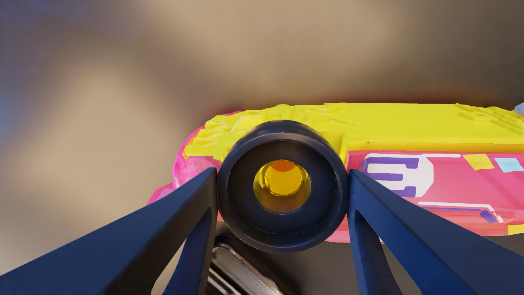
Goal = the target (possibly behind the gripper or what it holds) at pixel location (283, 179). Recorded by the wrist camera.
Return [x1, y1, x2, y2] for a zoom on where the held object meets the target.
[210, 110, 370, 270]
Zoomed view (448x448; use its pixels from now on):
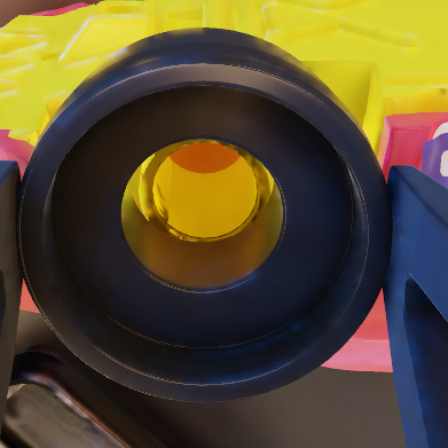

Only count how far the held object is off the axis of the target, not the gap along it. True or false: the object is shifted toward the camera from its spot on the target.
True

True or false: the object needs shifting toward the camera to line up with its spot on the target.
False

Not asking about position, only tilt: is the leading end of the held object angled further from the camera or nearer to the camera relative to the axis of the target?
further

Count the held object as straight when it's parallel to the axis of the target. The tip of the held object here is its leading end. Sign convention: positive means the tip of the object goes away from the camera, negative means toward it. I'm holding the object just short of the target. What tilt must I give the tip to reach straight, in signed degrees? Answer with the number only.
-2

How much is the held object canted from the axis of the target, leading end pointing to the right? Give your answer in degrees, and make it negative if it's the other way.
0

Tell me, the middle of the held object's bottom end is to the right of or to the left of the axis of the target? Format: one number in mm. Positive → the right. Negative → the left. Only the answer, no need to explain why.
-1

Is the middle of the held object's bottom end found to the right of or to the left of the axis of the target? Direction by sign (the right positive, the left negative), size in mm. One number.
-1

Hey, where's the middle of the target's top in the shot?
(204, 193)

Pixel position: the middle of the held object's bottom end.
(201, 174)

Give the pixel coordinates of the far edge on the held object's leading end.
(201, 309)

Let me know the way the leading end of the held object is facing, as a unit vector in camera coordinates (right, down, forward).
[0.05, -0.29, 0.95]

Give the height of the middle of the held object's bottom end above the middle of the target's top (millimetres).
4 mm

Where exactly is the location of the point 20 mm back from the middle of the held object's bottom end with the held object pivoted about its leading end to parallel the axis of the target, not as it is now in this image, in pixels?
(200, 237)

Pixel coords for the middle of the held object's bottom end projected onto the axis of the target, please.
(204, 203)

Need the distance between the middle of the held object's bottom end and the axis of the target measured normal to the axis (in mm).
5 mm
